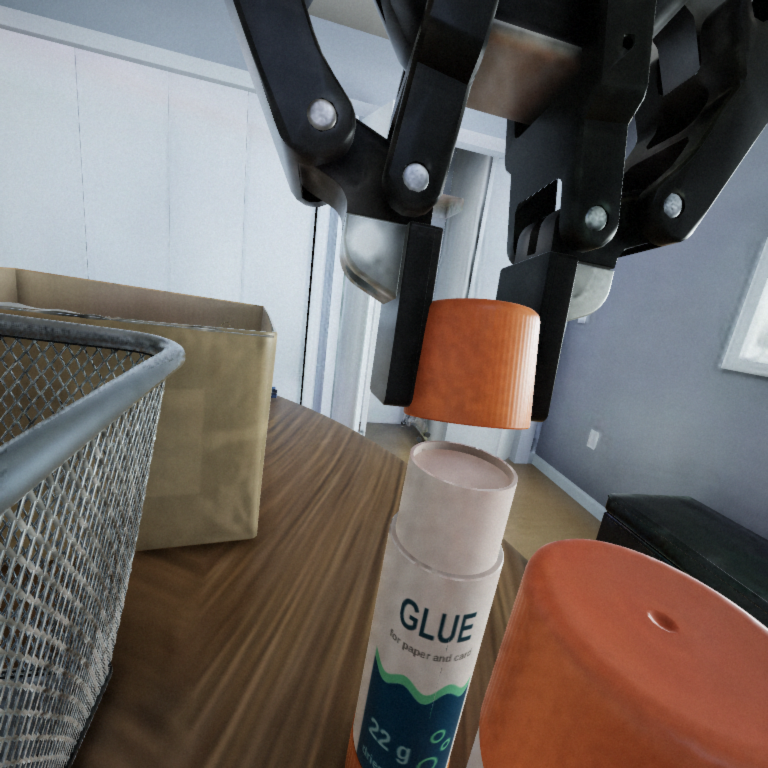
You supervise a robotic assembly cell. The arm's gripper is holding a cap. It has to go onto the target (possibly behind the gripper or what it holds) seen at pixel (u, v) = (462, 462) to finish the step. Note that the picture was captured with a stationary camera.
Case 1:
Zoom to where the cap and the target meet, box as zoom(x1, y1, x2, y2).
zoom(330, 280, 620, 570)
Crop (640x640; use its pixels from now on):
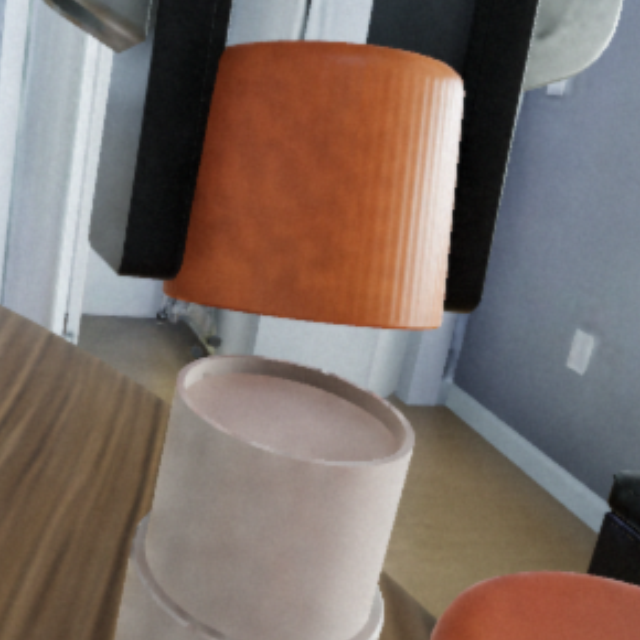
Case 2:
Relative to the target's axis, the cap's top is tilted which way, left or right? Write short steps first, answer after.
Leading end at (296, 307)
20 mm back along its center line: (316, 114)
If it were straight, that would be at (339, 114)
The difference has a component of 23.1 px left
At about 10.28 px/mm, that's 23.1 / 10.28 = 2.2 mm
Its top leans asin(2.2 / 20) = 6° that way, so its leading end points right
Answer: left
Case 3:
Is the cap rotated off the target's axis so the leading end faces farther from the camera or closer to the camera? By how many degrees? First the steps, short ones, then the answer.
If it were straight, the cap would be seen about 73° from end-on
It's seen about 86° from end-on
Its top leans 86 - 73 = 13° farther from the camera, so its leading end points closer to the camera
Answer: 13° closer
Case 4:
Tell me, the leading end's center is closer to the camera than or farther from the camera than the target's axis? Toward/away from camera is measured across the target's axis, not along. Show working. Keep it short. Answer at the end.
Leading end at (296, 307), target at (292, 402)
Gap along the axis ≈ 9.0 mm
Pushed straight on, it lands at (278, 387)
Its miss has a component of 10.4 px farther from the camera
Scale that way ≈ 3.79 px/mm
Offset = 10.4 / 3.79 = 2.7 mm
Answer: farther
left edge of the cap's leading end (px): (164, 291)
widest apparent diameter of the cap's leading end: 280 px
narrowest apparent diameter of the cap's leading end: 21 px
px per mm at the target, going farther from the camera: 3.9
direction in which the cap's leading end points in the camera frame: [-0.11, 0.99, 0.00]
